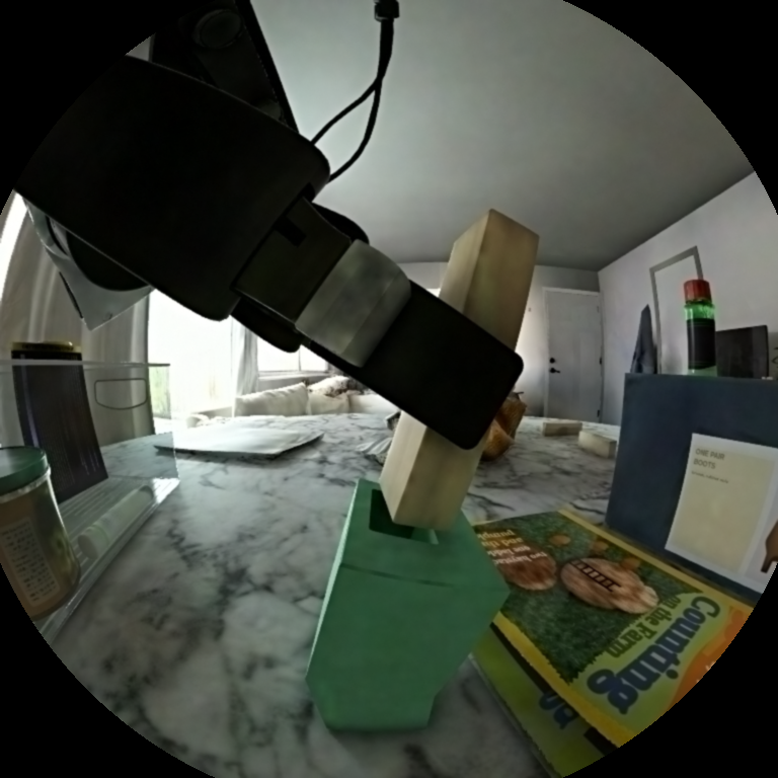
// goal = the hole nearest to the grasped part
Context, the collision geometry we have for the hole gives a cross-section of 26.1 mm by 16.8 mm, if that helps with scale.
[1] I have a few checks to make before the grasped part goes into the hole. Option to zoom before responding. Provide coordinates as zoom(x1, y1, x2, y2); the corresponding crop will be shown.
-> zoom(150, 180, 600, 630)
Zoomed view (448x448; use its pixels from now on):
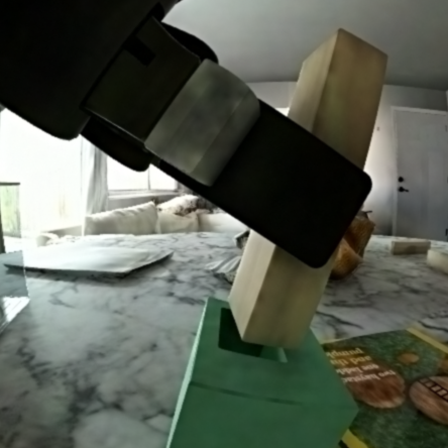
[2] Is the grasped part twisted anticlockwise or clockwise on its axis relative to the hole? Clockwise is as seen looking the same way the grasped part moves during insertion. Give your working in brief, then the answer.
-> Across its leading end, its midline runs from x=233, y=318 to x=284, y=328
Matched to the hole, that would run from x=232, y=316 to x=285, y=330
So it's rolled about 9° anticlockwise
Final answer: anticlockwise
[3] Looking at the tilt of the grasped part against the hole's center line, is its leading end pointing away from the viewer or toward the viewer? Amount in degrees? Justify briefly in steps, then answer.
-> If it were straight, the grasped part would be seen about 68° from end-on
It's seen about 67° from end-on
Its tail end leans 68 - 67 = 1° toward the viewer, so its leading end points away from the viewer
Final answer: 1° away
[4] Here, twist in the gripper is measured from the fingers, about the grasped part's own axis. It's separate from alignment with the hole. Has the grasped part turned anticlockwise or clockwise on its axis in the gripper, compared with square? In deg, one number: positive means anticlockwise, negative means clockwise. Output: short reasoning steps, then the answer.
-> Across its leading end, its midline runs from x=233, y=318 to x=284, y=328
Square in the fingers, that would run from x=232, y=316 to x=285, y=330
So it's rolled about 11° anticlockwise
Final answer: +11
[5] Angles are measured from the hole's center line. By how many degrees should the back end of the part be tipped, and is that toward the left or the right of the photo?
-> 2°, toward the left.
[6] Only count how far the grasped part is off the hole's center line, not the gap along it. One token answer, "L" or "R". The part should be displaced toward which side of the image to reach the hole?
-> L
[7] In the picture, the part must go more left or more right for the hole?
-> More left
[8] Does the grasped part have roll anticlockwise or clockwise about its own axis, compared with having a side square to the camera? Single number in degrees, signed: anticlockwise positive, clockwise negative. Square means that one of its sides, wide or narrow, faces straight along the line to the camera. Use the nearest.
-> +23
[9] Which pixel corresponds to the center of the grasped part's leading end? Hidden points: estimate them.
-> x=259, y=323
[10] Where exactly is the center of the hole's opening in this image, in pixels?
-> x=250, y=331
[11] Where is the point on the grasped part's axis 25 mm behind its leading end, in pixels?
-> x=291, y=236
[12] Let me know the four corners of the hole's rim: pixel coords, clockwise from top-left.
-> x=221, y=306, x=272, y=319, x=288, y=363, x=218, y=348
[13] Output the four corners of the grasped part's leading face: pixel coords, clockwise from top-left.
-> x=226, y=300, x=272, y=310, x=299, y=351, x=241, y=342
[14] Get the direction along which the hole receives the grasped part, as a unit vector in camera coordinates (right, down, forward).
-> [-0.28, 0.96, 0.03]
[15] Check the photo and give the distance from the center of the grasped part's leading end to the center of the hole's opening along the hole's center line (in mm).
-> 2.8
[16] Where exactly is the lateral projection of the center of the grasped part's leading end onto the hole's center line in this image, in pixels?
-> x=253, y=323
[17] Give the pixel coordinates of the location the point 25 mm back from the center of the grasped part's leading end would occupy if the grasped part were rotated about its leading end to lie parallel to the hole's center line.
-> x=288, y=235
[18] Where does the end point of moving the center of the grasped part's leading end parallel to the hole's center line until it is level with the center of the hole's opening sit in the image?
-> x=256, y=332
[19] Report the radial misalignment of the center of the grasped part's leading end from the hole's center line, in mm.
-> 1.9
